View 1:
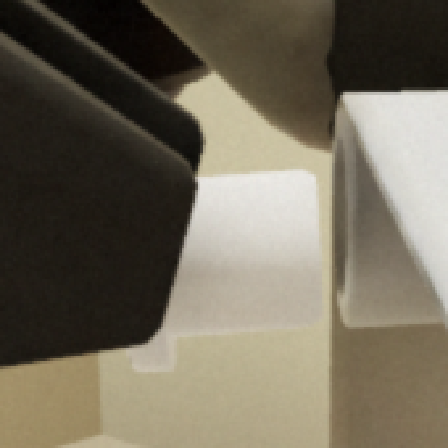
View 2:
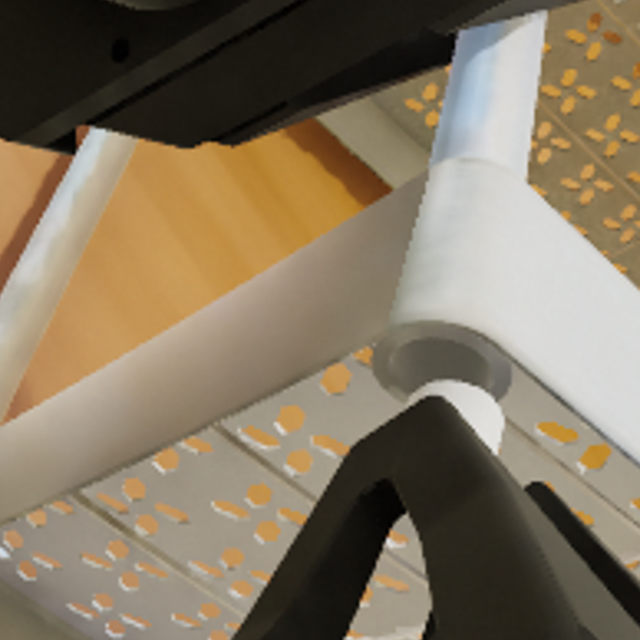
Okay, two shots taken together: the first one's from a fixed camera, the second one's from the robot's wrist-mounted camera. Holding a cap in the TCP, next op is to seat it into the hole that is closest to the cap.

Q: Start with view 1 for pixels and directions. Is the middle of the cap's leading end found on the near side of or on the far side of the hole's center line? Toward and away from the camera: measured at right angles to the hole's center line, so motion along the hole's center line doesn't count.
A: near side
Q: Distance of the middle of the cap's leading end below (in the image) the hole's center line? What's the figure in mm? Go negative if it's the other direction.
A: 2.4
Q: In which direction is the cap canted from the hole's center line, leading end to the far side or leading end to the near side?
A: near side
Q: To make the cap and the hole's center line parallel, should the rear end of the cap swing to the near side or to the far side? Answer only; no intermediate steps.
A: near side
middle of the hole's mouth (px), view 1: (341, 217)
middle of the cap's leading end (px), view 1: (319, 247)
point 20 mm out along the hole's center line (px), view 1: (104, 229)
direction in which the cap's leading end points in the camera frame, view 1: [0.98, -0.05, -0.21]
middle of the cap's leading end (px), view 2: (456, 409)
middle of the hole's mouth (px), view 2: (440, 372)
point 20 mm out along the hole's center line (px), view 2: (414, 494)
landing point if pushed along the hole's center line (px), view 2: (458, 397)
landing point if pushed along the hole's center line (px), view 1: (346, 246)
